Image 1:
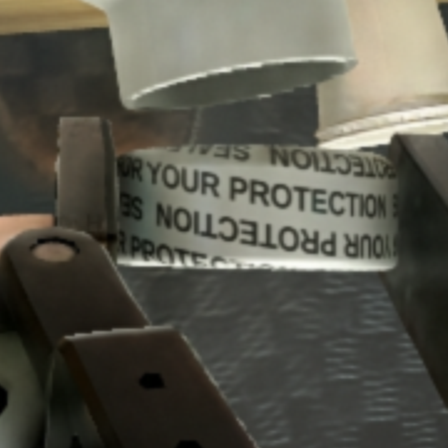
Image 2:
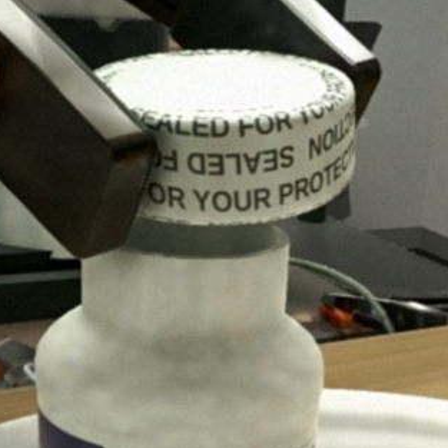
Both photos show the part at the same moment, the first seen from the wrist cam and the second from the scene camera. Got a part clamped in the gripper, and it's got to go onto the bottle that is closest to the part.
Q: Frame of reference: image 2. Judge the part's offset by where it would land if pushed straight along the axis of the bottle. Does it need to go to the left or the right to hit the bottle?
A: left
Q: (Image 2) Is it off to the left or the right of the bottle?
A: right
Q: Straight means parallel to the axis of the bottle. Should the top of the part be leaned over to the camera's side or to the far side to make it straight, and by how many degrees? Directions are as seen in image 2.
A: To the far side, 8.2 degrees.
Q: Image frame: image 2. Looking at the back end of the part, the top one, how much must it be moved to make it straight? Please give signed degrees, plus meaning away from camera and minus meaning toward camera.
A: +8.2°
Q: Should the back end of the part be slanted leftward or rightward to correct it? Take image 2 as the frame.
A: It should be slanted rightward.
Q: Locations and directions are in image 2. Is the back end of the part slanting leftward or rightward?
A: It slants leftward.
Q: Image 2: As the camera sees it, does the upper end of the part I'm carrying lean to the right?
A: No
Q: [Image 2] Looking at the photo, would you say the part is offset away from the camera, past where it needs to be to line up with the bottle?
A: No
